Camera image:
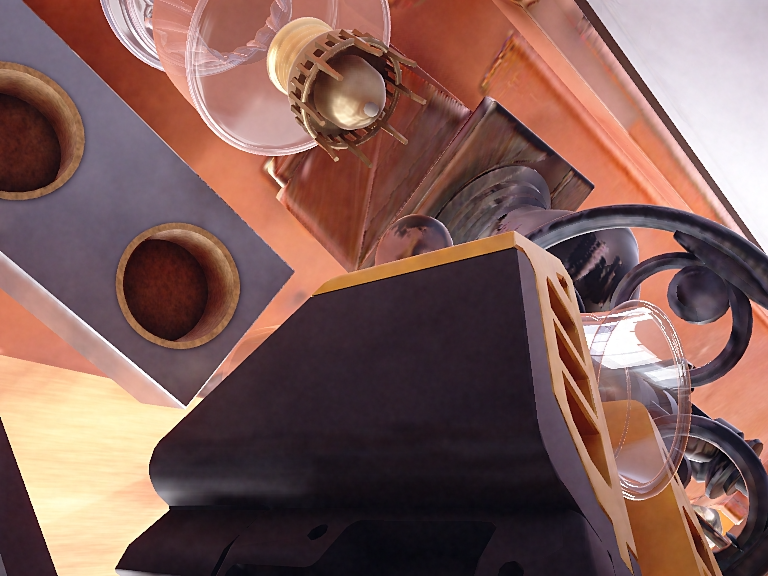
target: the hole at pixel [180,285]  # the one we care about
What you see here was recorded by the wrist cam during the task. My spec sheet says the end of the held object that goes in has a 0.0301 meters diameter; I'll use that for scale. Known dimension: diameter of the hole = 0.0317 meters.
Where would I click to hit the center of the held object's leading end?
(268, 380)
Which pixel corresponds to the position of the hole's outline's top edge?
(175, 228)
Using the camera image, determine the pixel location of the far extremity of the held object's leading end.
(311, 373)
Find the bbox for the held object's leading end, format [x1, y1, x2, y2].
[221, 327, 310, 434]
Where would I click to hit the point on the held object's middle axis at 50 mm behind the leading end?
(402, 387)
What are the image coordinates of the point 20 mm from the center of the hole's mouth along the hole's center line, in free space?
(206, 278)
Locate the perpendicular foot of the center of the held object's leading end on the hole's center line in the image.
(215, 276)
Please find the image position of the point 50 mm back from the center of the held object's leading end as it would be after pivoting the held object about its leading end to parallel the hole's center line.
(372, 384)
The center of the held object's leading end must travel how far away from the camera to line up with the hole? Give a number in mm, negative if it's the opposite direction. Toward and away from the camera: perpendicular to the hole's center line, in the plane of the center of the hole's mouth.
-12.0
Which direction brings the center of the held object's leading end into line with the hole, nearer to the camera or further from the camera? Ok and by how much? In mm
Nearer, 12.0 mm
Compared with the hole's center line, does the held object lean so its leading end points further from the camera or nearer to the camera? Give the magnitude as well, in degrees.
Nearer, 9°
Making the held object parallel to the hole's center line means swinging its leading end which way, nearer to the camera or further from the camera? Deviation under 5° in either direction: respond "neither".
Further
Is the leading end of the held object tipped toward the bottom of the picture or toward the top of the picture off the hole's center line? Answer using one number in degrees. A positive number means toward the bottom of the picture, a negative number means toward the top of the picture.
-2
